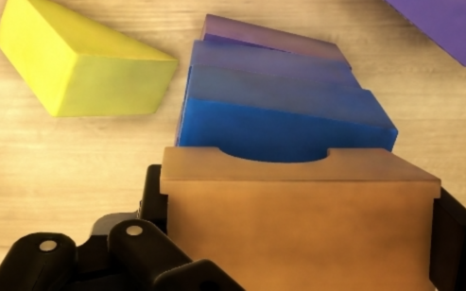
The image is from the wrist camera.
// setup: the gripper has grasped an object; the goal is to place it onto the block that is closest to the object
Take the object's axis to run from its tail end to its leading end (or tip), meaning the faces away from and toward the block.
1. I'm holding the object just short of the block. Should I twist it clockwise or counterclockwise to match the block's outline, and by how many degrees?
Clockwise, 8 degrees.

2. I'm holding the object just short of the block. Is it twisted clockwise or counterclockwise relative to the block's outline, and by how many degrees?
Counterclockwise, 8 degrees.

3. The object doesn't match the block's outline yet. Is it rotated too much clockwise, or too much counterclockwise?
It's rotated too much counterclockwise.

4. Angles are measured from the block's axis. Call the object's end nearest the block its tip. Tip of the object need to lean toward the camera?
Yes

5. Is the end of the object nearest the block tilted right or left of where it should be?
left

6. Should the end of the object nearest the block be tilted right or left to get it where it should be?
right

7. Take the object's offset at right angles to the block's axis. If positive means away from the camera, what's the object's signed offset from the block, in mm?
-11.6 mm

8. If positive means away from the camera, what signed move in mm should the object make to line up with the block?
+11.6 mm
